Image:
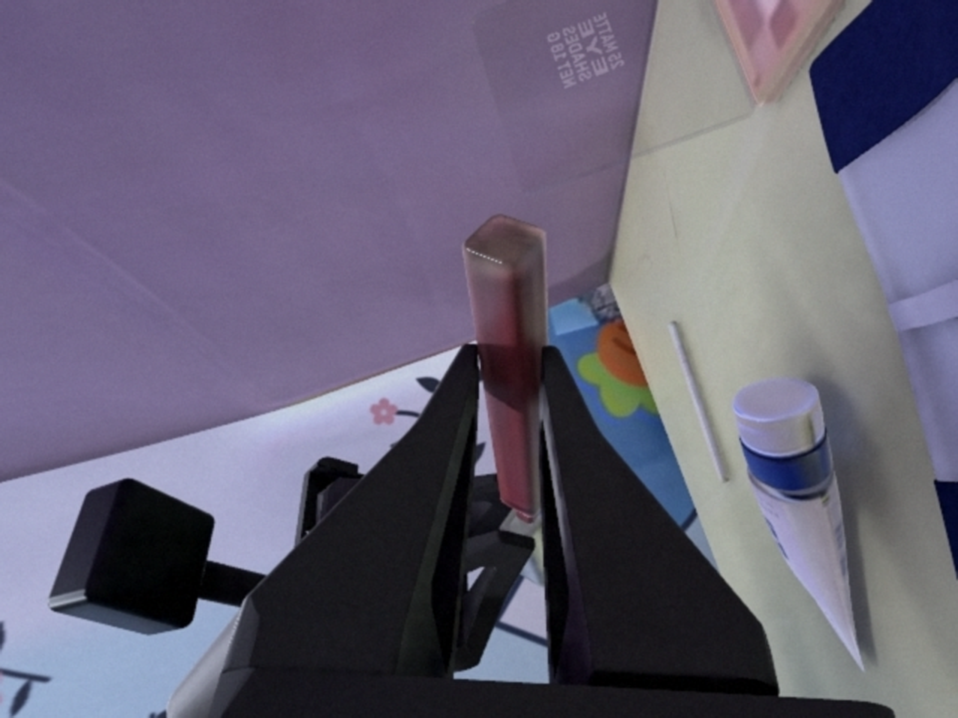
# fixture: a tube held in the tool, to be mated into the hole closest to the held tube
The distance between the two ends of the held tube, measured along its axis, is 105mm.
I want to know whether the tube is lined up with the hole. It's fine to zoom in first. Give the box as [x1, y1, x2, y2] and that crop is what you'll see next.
[460, 460, 610, 610]
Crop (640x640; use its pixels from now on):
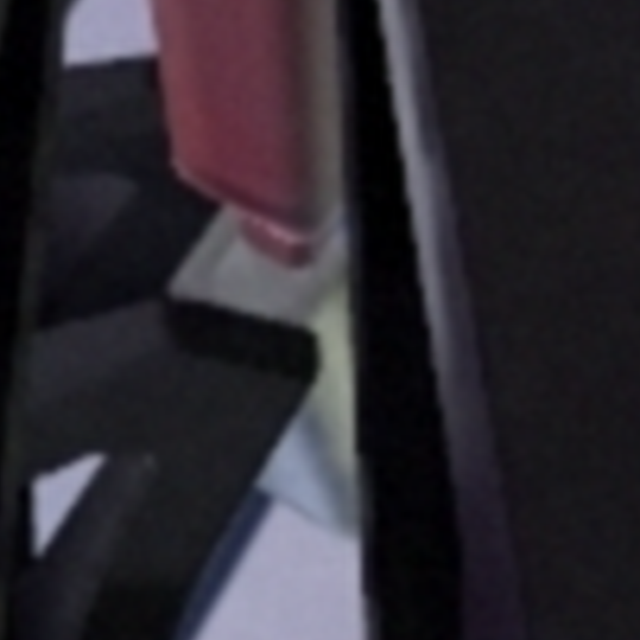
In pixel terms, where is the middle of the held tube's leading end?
(291, 223)
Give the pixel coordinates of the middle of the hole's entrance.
(262, 273)
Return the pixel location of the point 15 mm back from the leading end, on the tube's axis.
(281, 118)
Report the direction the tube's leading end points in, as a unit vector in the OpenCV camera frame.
[0.10, 0.65, 0.75]
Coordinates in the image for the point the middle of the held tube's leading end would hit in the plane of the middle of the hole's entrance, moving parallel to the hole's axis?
(328, 318)
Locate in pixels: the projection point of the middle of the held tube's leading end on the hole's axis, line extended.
(221, 177)
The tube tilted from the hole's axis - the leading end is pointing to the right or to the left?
Left
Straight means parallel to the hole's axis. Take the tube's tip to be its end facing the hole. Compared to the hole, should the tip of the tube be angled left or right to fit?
Right.
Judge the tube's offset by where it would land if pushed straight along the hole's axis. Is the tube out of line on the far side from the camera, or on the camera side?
On the camera side, 5 mm.
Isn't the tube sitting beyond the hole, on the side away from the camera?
No
